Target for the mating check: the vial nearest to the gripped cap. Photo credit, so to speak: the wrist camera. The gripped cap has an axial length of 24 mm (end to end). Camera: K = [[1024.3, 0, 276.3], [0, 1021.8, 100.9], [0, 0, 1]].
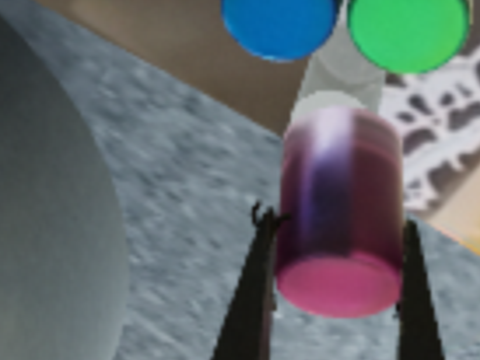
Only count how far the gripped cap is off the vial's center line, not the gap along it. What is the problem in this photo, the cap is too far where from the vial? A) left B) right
B
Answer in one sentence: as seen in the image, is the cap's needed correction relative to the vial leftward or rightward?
Its needed correction is leftward.
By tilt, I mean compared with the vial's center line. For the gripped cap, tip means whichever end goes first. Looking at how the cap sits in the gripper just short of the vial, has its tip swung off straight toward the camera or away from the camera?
Its tip has swung 17° toward the camera.
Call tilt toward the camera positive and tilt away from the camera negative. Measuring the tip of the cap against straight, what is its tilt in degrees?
+17°
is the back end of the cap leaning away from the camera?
yes
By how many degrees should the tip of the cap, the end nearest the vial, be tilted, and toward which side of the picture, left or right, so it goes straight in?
10° to the right
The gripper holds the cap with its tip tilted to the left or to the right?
The tip is tilted to the left.
